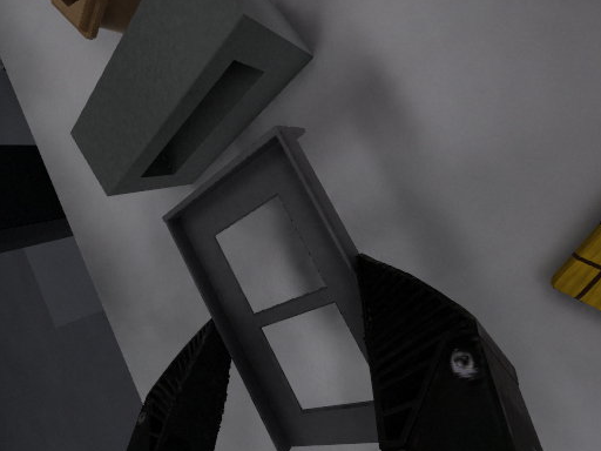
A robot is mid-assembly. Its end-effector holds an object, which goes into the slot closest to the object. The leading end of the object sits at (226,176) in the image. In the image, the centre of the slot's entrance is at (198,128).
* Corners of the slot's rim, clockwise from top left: (233,59), (264,71), (174,174), (139,177)
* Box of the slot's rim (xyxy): [139, 59, 264, 177]
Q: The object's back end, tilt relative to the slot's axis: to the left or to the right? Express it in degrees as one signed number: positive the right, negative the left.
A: -6
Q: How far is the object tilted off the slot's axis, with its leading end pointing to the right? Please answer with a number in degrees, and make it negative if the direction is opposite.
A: 6
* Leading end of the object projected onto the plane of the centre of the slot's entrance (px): (191,123)
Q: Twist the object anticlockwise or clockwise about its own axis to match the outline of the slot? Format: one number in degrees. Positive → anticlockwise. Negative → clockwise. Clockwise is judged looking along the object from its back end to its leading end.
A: -1
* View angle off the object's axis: 75°
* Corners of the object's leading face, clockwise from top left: (161,217), (276,124), (304,127), (194,210)
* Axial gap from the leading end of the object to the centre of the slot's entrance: 32 mm
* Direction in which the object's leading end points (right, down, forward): [-0.46, -0.88, 0.10]
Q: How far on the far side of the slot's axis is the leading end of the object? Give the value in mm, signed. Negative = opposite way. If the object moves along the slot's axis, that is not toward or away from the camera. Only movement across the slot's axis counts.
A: -8
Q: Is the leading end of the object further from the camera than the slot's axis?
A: No
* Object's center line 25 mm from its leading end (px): (250,222)
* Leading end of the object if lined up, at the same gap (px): (231,178)
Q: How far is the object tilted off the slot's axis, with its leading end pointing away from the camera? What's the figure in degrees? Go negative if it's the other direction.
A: -2
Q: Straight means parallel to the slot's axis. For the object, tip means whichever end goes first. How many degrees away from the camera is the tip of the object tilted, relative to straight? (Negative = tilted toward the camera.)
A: -2°
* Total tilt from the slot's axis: 6°
